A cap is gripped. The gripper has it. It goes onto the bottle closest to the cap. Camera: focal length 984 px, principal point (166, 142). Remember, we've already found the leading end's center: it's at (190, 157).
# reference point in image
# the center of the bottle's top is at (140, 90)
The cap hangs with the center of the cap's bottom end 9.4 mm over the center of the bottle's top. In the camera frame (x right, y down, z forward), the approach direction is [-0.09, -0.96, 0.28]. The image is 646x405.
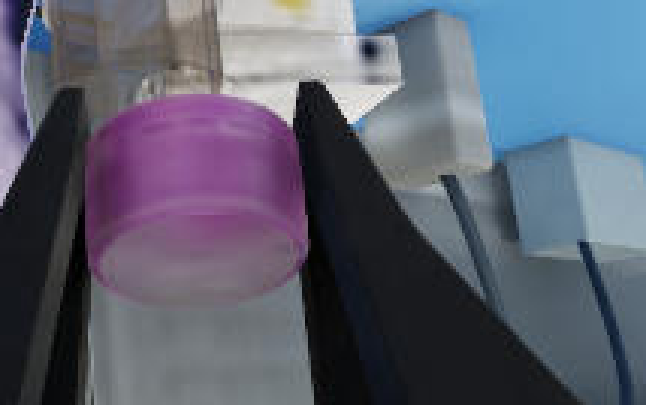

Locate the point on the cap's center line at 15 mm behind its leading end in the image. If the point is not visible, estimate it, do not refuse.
(197, 251)
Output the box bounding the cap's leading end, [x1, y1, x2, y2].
[83, 90, 297, 213]
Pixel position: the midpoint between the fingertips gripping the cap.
(190, 109)
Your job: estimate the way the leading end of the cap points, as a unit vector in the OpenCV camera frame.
[-0.05, -0.82, 0.58]
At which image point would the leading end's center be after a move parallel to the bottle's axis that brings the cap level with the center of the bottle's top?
(184, 94)
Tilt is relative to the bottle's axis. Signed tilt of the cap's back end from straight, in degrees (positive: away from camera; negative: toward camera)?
-19°
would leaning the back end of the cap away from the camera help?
yes
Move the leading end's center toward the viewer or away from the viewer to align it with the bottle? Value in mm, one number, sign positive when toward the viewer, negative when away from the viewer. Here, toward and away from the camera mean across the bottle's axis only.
3
